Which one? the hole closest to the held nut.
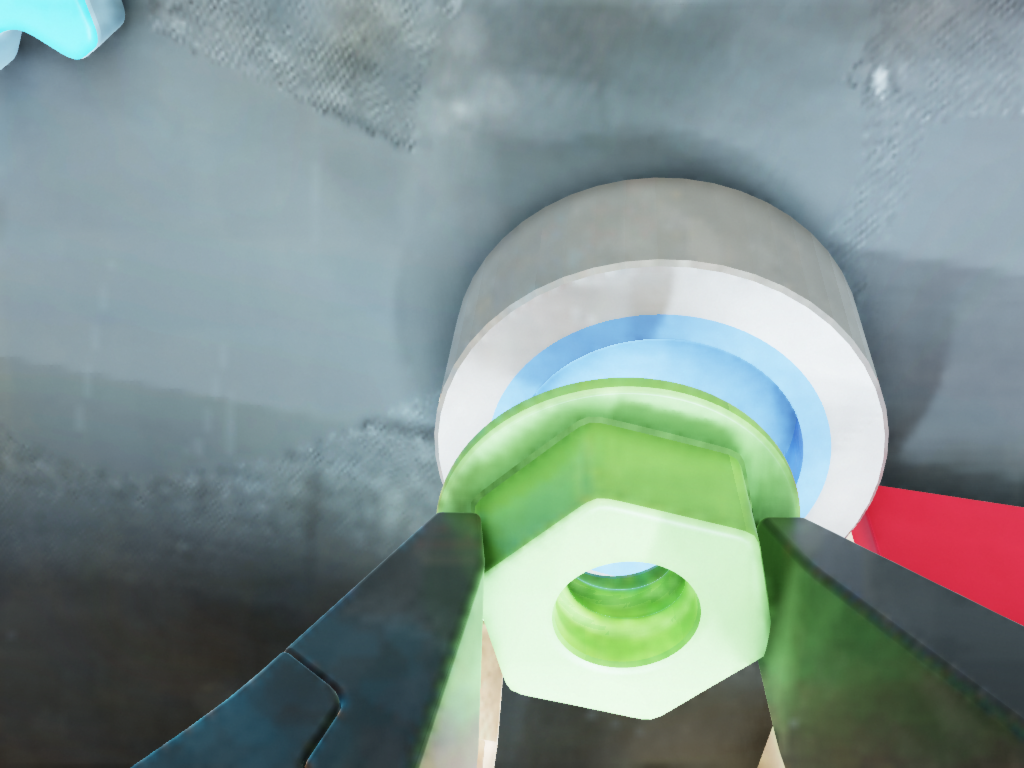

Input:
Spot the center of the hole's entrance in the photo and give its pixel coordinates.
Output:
(656, 458)
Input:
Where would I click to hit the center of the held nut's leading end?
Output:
(615, 522)
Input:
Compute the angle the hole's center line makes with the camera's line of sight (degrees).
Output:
39°
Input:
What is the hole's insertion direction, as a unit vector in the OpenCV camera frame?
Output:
[0.08, -0.58, 0.81]
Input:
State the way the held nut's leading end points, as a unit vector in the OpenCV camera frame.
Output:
[0.00, -0.56, 0.83]
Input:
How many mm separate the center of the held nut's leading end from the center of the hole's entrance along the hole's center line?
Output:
30.9 mm
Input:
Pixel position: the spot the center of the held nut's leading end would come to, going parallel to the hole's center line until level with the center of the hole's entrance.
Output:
(618, 344)
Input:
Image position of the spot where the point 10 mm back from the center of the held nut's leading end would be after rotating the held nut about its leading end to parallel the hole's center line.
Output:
(614, 598)
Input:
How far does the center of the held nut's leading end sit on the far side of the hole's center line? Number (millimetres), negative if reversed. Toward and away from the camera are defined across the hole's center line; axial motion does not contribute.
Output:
-17.2
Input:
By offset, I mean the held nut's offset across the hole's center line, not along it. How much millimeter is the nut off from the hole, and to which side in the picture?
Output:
4.5 mm to the left
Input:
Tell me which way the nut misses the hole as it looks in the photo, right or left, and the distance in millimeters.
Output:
Left, 4.5 millimeters
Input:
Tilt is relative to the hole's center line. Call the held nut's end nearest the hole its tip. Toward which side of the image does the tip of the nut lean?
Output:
Left
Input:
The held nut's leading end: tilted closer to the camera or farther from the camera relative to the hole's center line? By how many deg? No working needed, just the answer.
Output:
Farther, 1°
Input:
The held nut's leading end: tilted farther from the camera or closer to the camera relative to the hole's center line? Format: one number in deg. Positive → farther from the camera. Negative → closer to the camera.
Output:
1
